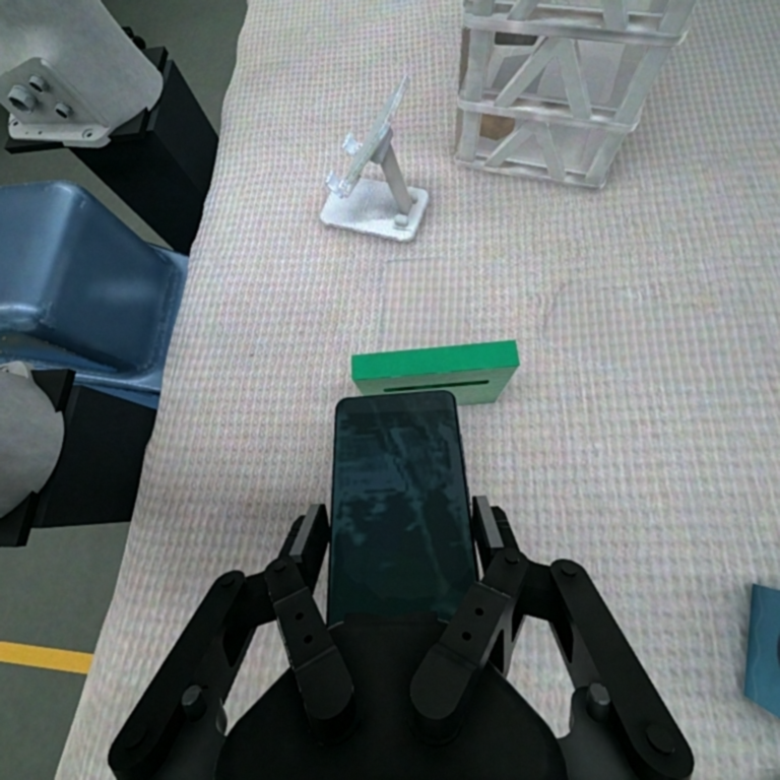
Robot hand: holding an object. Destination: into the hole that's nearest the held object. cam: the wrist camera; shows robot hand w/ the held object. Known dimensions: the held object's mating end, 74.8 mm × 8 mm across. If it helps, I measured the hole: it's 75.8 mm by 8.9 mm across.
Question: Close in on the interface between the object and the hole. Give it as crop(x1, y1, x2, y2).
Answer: crop(140, 260, 530, 650)
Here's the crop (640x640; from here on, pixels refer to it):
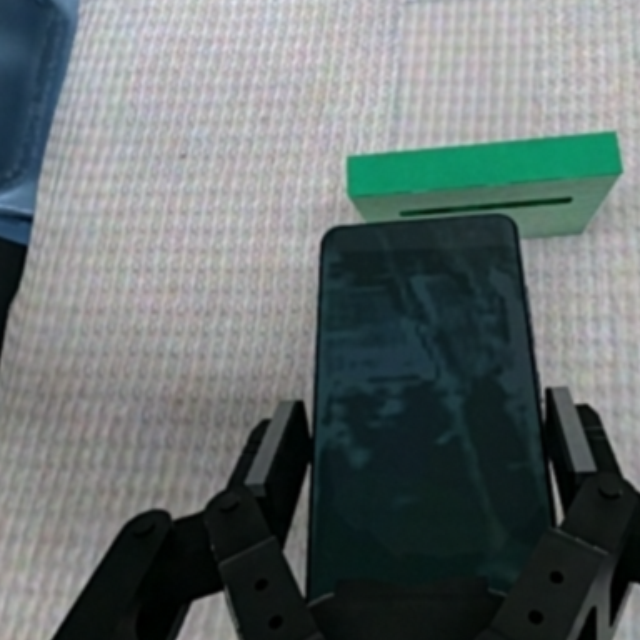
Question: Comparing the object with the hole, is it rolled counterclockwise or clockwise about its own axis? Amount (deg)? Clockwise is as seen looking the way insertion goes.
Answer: Clockwise, 1 degree
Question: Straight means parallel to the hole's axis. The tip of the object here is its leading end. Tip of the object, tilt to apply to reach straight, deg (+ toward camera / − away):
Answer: 10°
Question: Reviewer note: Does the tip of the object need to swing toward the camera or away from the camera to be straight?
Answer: The tip needs to swing 10° toward the camera.
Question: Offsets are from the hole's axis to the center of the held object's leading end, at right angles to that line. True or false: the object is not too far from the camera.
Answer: True
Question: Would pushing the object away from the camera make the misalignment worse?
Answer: No
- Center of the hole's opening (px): [484, 207]
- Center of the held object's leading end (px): [417, 220]
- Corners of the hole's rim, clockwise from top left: [398, 211], [574, 196], [571, 203], [400, 217]
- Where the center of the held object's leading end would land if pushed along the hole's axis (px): [415, 186]
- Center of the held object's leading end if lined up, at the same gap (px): [487, 237]
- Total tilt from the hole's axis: 10 degrees
